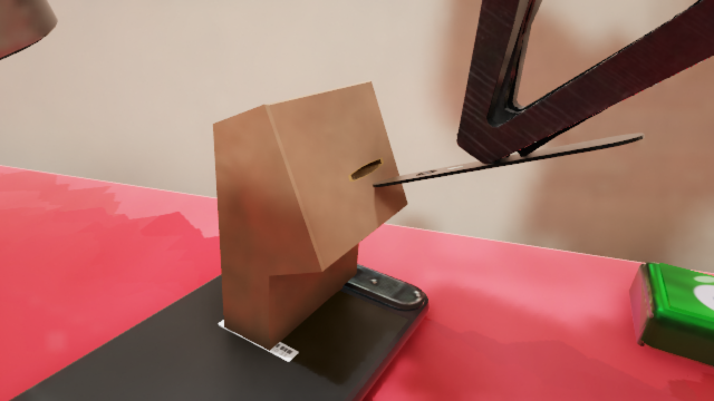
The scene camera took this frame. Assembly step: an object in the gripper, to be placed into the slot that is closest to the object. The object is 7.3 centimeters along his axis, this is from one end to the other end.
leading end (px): [377, 183]
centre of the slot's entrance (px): [367, 169]
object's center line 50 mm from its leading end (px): [539, 154]
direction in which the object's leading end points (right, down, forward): [-0.81, 0.13, 0.57]
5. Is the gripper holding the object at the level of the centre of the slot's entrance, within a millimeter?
yes
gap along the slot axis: 0.0006 m
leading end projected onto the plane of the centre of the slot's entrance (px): [375, 183]
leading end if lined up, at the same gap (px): [368, 169]
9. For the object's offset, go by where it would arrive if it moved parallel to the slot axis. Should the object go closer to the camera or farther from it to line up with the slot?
Closer
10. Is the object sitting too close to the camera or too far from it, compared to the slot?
Too far
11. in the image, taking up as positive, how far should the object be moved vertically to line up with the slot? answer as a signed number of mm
+5.0 mm
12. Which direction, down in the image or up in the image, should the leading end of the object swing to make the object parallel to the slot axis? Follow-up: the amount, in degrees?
down, 1°
